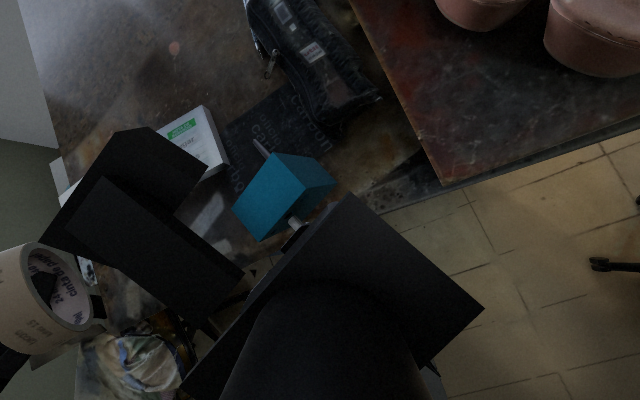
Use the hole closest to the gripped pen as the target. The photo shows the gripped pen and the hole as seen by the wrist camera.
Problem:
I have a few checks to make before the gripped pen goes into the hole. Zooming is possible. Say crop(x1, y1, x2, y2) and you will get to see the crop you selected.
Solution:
crop(240, 180, 340, 280)
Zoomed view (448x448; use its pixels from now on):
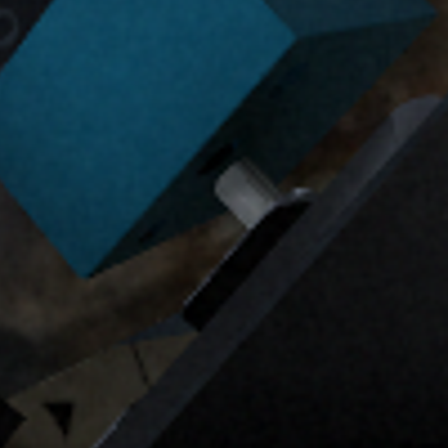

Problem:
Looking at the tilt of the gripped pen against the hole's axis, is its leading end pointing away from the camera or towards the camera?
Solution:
away

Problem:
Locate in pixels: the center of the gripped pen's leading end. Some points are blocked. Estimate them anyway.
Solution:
(234, 176)

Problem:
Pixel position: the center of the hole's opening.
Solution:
(218, 158)

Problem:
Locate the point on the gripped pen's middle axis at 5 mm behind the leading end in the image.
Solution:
(249, 193)

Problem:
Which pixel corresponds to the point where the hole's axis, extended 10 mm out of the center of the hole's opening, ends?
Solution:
(250, 194)

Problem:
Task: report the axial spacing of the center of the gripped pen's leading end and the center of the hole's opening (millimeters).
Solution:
4.9 mm

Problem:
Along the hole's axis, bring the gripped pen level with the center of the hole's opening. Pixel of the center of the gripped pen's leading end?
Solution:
(218, 158)

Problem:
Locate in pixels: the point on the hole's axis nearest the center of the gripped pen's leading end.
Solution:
(234, 176)
